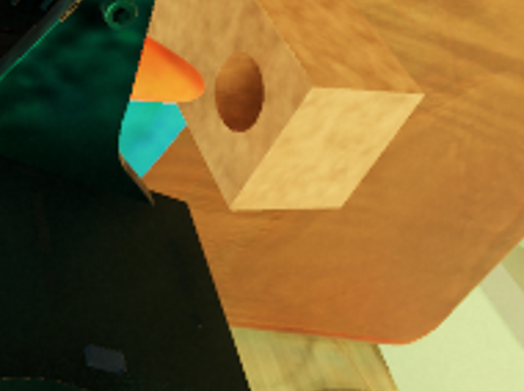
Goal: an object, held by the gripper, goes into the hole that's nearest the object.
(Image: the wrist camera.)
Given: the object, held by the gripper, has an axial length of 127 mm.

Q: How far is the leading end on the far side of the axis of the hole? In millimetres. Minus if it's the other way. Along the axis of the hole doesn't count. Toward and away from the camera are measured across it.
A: 2.5

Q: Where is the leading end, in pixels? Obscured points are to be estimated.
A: (201, 88)

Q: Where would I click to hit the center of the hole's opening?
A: (238, 91)

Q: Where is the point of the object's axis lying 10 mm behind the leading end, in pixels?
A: (170, 78)

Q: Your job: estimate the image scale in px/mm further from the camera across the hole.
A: 2.6

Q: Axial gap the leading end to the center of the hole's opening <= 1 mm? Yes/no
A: No

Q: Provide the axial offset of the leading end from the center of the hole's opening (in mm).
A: 9.9 mm

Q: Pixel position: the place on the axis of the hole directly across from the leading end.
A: (207, 89)

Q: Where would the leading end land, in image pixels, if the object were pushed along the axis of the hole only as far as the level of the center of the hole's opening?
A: (232, 90)
